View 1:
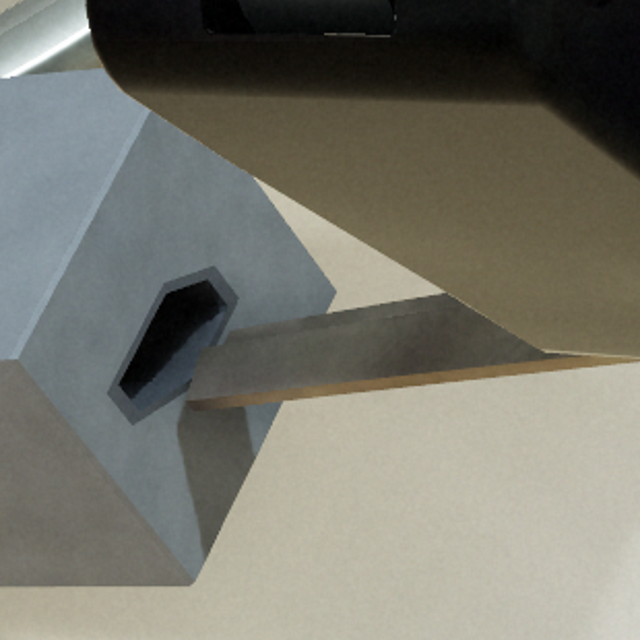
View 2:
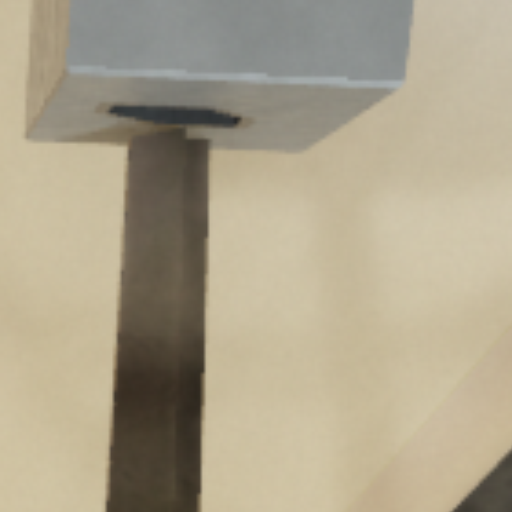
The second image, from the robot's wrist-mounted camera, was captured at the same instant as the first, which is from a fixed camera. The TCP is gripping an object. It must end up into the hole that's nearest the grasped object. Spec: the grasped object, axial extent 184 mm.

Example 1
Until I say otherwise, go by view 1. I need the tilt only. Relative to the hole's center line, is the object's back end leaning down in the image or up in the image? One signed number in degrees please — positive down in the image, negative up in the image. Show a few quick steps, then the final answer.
Leading end at [204, 371]
30 mm back along its center line: [478, 330]
If it were straight, that would be at [493, 360]
The difference has a component of 30.7 px up in the image
At about 12.39 px/mm, that's 30.7 / 12.39 = 2.5 mm
Its back end leans asin(2.5 / 30) = 5° that way, so its leading end points down in the image
Final answer: -5
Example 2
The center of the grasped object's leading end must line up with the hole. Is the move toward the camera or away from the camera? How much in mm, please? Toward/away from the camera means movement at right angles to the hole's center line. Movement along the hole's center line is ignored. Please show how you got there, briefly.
View 1: leading end at [204, 371], hole at [174, 345]
View 2: leading end at [169, 130], hole at [175, 116]
Let g be the gap along the axis, d the offset away from view 1's camera, and s the offset downward in view 1
s ≈ 2.3 mm
In view 1 it looks 2.4 mm out along the axis: 0.78 g + 0.63 d = 2.4
In view 2 it looks 1.4 mm out along the axis: 0.98 g + 0.19 d + 0.1 s = 1.4
Solving: g = 0.6 mm, d = 3.1 mm
Final answer: 3.1 mm toward
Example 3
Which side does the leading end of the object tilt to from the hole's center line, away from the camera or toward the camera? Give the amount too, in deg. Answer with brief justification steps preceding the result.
If it were straight, the object would be seen about 51° from end-on
It's seen about 48° from end-on
Its back end leans 51 - 48 = 3° toward the camera, so its leading end points away from the camera
Final answer: 3° away
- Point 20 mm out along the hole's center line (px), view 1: [364, 337]
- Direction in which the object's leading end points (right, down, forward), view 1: [-0.76, 0.15, 0.63]
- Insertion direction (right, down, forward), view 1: [-0.80, 0.07, 0.59]
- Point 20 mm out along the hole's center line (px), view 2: [159, 316]
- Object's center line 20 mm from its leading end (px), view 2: [162, 322]
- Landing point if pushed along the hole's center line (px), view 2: [169, 125]
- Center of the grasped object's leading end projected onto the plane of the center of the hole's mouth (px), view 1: [199, 372]
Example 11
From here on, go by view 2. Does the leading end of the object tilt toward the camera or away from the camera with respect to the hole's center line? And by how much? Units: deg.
5° away
